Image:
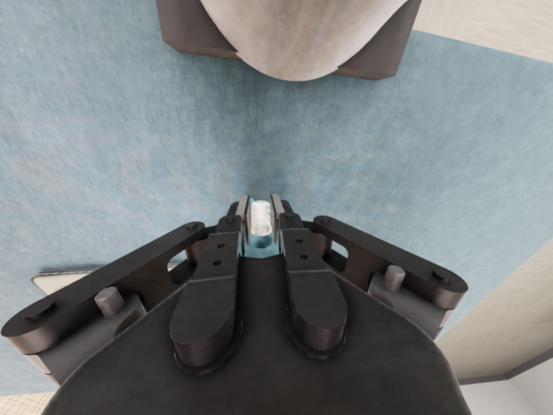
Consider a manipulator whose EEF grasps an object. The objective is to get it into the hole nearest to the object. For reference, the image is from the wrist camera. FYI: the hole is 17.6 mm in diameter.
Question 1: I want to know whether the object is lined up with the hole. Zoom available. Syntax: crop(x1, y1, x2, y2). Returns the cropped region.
crop(210, 170, 310, 270)
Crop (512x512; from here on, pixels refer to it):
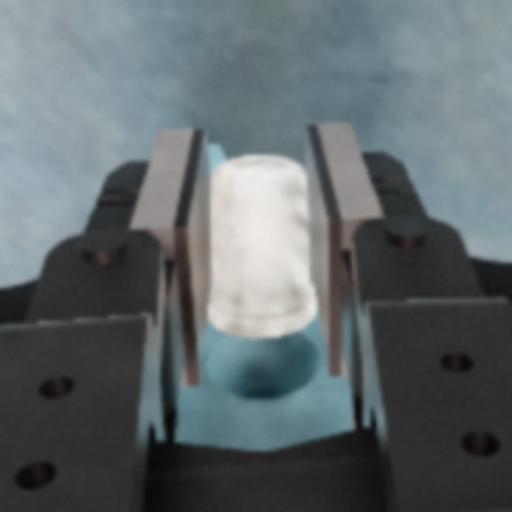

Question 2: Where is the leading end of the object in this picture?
(262, 312)

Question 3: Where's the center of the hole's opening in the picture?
(263, 360)

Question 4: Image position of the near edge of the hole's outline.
(263, 399)

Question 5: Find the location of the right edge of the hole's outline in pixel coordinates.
(319, 357)

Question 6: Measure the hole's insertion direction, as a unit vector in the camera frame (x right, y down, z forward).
[-0.03, 0.87, 0.49]

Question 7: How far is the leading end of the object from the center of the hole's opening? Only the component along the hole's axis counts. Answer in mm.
9.0 mm

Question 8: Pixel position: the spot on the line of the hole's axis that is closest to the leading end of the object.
(262, 313)

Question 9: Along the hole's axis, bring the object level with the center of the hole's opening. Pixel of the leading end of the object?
(263, 359)

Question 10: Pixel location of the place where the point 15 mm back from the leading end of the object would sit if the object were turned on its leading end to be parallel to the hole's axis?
(260, 228)

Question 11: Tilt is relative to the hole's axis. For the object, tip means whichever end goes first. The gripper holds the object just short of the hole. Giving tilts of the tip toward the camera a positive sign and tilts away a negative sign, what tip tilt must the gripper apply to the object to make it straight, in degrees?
-10°

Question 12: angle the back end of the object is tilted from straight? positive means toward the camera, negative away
-10°

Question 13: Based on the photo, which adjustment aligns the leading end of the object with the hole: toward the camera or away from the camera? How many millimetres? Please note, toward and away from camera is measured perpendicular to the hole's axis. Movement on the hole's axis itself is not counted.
0.2 mm toward
